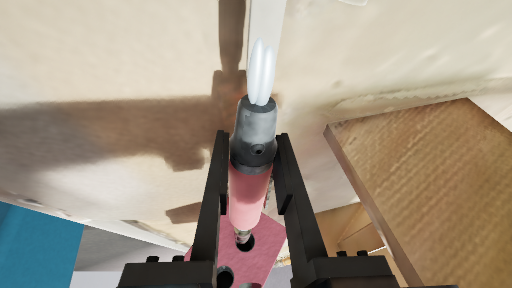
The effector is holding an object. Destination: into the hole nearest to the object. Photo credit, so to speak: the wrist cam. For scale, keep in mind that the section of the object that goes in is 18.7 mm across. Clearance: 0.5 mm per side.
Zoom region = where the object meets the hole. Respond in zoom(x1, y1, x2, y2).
zoom(200, 170, 300, 270)
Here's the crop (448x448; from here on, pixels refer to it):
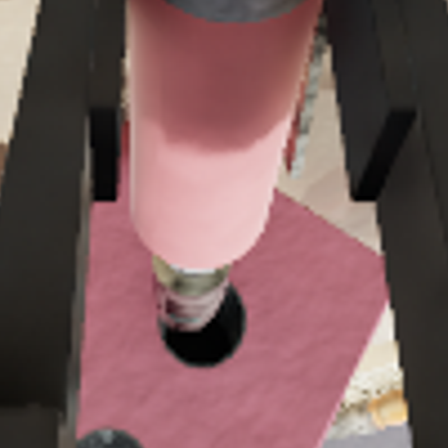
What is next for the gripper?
Tilt the object's rear end 7° toward the bottom of the picture, pivoting on its leading end. Move the object 4.2 mm to the right and 2.4 mm toward the bottom of the picture. Then push it straight in.
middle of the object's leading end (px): (187, 298)
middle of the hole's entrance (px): (202, 319)
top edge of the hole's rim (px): (204, 276)
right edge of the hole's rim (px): (244, 320)
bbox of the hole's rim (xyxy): [161, 276, 243, 365]
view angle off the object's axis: 21°
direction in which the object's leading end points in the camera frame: [-0.10, 0.70, 0.70]
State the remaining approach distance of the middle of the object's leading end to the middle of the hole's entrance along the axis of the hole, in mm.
Can't tell exactly from nearly end-on: about 0 to 23 mm. A side view would help.
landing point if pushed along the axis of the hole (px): (185, 308)
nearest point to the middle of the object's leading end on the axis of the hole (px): (204, 310)
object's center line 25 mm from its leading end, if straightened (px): (191, 269)
